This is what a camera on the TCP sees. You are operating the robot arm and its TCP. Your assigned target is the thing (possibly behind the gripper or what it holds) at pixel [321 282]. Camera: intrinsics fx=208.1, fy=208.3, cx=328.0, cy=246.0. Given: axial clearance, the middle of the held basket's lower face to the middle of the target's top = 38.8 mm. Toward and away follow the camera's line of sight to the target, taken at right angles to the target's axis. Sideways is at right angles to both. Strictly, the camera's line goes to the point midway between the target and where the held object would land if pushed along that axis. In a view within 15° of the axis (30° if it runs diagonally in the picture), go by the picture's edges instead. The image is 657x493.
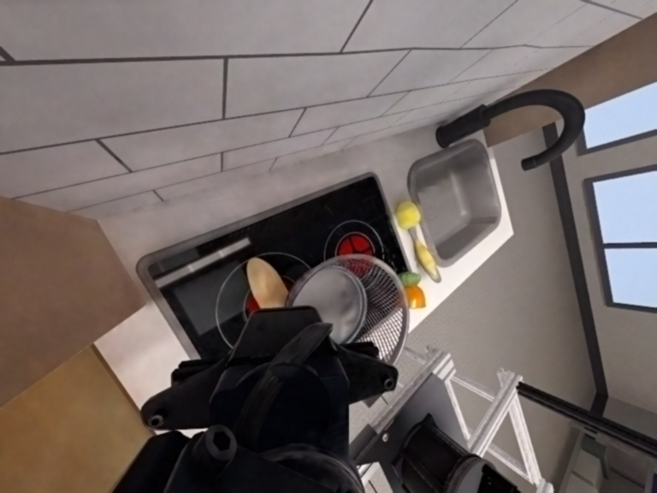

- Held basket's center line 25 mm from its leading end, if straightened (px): [340, 314]
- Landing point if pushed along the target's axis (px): [311, 299]
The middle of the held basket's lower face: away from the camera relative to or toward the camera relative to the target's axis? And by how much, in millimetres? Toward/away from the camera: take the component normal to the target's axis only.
Toward, 3.7 mm
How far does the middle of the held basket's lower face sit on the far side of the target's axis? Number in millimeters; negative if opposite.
-3.7
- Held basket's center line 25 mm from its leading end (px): [338, 316]
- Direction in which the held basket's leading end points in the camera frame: [-0.41, -0.03, 0.91]
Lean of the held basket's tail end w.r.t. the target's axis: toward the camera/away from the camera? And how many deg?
Toward, 1.6°
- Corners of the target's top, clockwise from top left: [143, 264], [374, 174], [416, 291], [246, 434]
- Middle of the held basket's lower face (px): [326, 308]
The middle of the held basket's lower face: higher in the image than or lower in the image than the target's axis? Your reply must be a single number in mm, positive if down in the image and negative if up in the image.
22.5
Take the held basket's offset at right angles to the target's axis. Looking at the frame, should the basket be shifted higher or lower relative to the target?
Higher
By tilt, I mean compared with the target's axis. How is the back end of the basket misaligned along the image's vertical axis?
Tilted down
